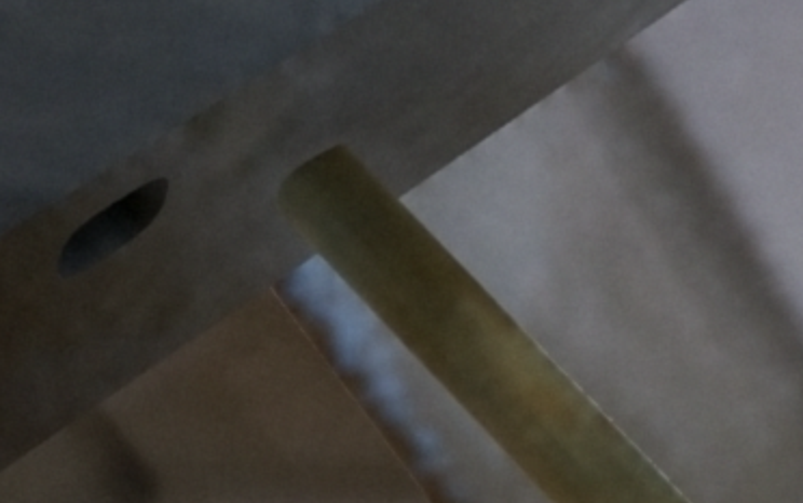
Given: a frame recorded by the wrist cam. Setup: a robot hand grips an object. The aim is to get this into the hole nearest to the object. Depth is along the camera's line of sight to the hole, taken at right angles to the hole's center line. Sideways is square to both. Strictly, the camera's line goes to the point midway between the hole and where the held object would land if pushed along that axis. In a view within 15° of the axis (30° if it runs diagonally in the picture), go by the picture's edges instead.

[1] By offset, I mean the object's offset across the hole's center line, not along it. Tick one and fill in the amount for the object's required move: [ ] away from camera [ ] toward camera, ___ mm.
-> Toward camera, 7.7 mm

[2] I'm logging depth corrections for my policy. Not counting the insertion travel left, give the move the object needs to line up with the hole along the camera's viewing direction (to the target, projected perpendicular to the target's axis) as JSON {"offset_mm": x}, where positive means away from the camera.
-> {"offset_mm": -7.7}

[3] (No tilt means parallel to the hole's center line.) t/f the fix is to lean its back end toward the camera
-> false

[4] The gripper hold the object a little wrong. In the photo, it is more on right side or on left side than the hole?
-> Right side

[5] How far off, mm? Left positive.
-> -7.8 mm
